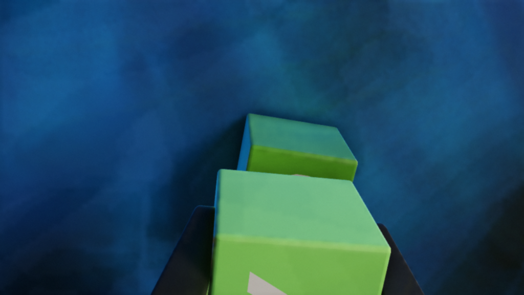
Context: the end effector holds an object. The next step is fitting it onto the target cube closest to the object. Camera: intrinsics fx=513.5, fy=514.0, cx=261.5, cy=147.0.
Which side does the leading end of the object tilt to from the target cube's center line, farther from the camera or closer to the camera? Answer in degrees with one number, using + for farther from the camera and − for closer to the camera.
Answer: +2
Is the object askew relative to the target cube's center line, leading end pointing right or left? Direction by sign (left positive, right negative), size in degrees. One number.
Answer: +1
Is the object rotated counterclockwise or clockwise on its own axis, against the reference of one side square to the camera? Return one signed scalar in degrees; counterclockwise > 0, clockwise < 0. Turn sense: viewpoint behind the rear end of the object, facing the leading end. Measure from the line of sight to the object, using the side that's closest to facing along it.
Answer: -17
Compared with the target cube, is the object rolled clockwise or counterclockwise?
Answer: counterclockwise
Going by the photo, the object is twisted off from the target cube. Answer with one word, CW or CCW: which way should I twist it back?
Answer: CW
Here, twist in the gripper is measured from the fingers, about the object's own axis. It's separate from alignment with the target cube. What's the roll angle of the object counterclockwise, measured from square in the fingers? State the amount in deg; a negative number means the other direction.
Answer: +1
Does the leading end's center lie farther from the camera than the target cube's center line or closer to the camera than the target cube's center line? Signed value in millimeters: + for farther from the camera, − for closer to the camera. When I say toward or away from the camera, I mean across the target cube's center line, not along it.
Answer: -6.3
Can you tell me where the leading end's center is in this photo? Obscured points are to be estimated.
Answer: (277, 233)
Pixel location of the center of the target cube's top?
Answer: (294, 203)
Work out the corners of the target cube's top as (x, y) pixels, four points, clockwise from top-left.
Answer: (250, 144), (359, 161), (334, 256), (231, 242)
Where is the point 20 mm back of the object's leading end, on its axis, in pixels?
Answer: (286, 284)
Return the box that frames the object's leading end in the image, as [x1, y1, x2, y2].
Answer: [206, 167, 352, 293]
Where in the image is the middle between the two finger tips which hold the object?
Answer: (277, 224)
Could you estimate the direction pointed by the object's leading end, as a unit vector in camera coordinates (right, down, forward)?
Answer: [-0.06, -0.33, 0.94]
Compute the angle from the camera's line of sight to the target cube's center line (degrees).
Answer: 28 degrees
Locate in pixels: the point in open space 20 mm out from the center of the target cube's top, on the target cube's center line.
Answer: (304, 241)
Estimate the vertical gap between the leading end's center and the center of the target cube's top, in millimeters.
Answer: 24.8 mm
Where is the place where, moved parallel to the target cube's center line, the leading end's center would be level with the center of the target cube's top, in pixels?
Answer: (269, 187)
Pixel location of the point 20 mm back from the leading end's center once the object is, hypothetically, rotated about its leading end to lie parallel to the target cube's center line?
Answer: (286, 287)
